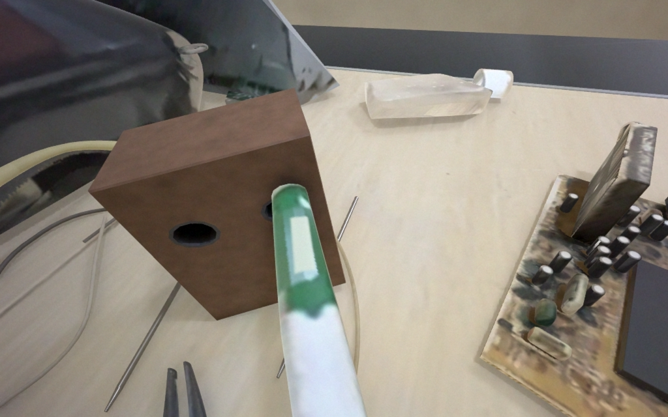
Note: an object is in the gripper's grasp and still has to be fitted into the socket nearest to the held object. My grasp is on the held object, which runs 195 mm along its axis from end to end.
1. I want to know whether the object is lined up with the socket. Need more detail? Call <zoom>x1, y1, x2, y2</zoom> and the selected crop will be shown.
<zoom>170, 90, 370, 290</zoom>
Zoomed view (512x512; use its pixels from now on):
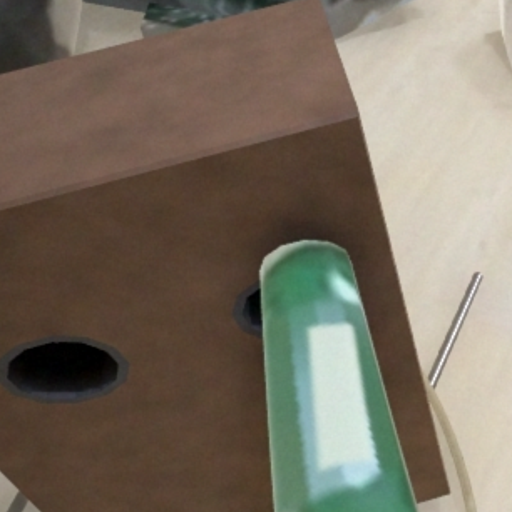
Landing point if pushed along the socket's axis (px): (303, 254)
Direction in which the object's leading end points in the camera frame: [-0.22, -0.75, 0.62]

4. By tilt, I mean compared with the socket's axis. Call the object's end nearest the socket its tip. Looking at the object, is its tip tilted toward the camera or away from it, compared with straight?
toward

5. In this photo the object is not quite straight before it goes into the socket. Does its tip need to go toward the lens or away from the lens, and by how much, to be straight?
Away from the lens, 7.1°

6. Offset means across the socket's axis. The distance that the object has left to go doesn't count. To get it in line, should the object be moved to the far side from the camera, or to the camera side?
To the far side from the camera, 8.5 mm.

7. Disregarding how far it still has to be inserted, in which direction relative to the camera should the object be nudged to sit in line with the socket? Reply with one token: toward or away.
away
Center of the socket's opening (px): (294, 308)
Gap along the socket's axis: 2.1 mm
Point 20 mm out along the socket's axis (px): (313, 427)
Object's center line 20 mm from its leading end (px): (330, 402)
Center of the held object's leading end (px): (305, 265)
